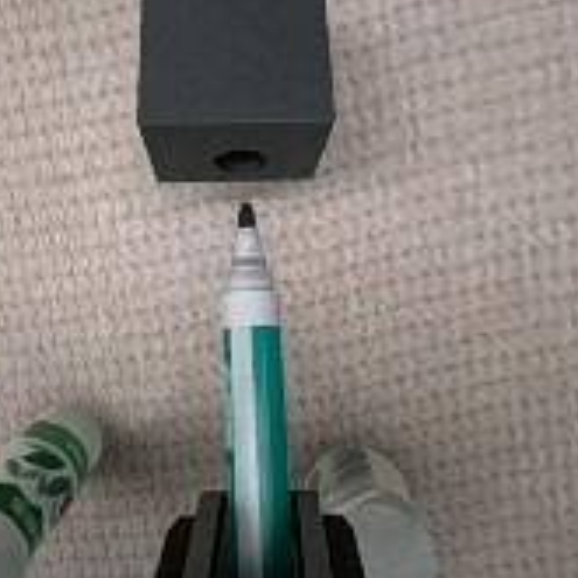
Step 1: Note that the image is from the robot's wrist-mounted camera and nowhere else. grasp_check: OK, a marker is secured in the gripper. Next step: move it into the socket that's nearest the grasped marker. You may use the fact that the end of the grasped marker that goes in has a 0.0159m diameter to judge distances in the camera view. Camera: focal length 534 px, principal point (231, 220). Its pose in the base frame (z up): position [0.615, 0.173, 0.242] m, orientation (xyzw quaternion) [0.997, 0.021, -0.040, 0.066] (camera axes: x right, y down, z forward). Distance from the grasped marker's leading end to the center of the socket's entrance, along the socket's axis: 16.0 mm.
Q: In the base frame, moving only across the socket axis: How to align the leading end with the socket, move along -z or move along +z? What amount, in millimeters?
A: Can't tell exactly from this view: somewhere between 10.0 mm -z and 3.0 mm +z. I'd look again from closer, or from another side.
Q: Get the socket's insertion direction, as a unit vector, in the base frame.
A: [-0.09, 0.90, -0.43]
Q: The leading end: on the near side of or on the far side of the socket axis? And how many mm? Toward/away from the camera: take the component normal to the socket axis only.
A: Hard to tell from this view: somewhere between 11.0 mm to the near side and 0.0 mm. A closer look or another angle would help.
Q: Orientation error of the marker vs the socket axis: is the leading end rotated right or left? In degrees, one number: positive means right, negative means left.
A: -1
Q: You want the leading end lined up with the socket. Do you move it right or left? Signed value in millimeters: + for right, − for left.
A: -1.2
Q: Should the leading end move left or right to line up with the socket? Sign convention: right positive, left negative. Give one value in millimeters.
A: -1.2
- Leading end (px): (245, 202)
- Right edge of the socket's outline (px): (267, 160)
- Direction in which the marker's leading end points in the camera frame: [-0.04, -0.96, 0.29]
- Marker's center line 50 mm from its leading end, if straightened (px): (250, 383)
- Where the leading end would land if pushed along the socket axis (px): (244, 152)
